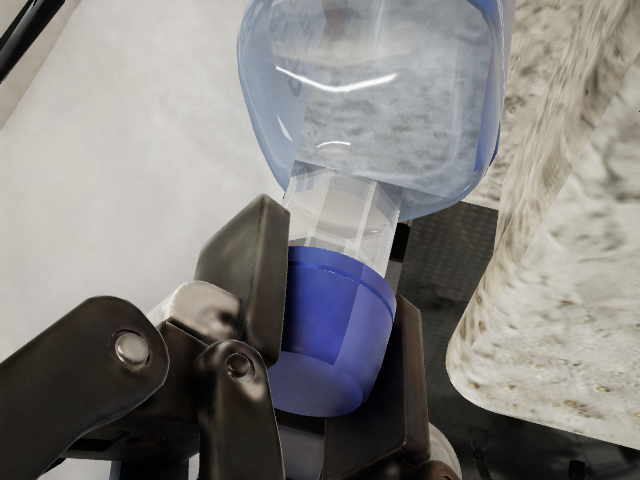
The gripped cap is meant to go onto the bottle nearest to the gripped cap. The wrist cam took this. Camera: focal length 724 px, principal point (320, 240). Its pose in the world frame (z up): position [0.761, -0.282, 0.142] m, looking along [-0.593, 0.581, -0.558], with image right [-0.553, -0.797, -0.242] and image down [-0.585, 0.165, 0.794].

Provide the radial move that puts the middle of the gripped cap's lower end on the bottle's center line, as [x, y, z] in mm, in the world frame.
[0.4, 0.5, 0.0]
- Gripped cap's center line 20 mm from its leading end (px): (297, 378)

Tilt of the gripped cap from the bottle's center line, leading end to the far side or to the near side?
Far side
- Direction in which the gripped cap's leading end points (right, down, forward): [0.20, -0.77, 0.60]
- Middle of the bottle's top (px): (322, 270)

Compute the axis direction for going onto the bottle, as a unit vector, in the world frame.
[0.00, 0.00, -1.00]
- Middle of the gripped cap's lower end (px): (319, 290)
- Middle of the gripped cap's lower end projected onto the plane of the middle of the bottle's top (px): (325, 271)

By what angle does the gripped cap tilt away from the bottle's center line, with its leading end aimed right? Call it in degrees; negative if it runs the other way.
-2

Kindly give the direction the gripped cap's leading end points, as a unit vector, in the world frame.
[-0.01, 0.06, -1.00]
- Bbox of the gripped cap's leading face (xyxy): [244, 242, 397, 332]

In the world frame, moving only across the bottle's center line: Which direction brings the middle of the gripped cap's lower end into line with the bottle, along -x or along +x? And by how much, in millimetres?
+x, 0.4 mm

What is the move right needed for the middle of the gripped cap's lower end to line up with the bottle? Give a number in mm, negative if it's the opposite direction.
-0.6

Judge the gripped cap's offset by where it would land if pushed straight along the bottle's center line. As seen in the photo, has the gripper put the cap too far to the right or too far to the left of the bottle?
It has put it too far to the right.
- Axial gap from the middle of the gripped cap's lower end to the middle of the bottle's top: 4.8 mm
